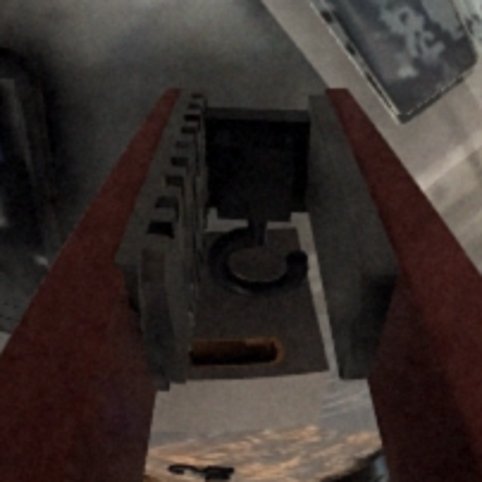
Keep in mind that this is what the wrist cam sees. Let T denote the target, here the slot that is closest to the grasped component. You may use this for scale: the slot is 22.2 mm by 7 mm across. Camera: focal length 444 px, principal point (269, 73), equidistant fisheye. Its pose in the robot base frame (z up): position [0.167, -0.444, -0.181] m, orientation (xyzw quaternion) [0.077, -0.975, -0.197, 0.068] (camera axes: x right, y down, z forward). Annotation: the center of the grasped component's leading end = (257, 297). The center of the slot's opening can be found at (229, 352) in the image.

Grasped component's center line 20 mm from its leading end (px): (256, 229)
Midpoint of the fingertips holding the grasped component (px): (256, 143)
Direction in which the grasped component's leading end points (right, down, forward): [-0.01, 0.93, 0.37]
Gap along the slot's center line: 16.5 mm
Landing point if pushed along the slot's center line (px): (257, 338)
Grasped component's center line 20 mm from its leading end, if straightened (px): (257, 231)
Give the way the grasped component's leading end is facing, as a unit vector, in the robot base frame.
[-0.17, 0.99, 0.03]
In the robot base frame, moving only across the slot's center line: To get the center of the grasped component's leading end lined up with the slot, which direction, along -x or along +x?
+x
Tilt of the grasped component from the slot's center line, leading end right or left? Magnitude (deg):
0°
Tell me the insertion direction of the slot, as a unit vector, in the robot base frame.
[-0.16, 0.99, 0.00]
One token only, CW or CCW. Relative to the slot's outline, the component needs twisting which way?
CCW
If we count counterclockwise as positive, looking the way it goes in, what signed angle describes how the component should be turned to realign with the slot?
9°
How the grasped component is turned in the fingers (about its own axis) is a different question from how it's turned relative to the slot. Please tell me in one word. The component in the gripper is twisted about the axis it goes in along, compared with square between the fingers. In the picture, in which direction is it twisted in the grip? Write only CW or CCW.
CW
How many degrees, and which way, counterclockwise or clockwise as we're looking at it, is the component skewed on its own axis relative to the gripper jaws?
6 degrees clockwise
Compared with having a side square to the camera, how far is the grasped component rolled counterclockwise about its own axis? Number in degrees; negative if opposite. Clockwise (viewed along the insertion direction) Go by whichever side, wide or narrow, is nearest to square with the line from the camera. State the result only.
-5
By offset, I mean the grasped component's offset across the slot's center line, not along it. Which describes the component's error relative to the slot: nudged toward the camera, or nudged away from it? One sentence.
It's nudged away from the camera.
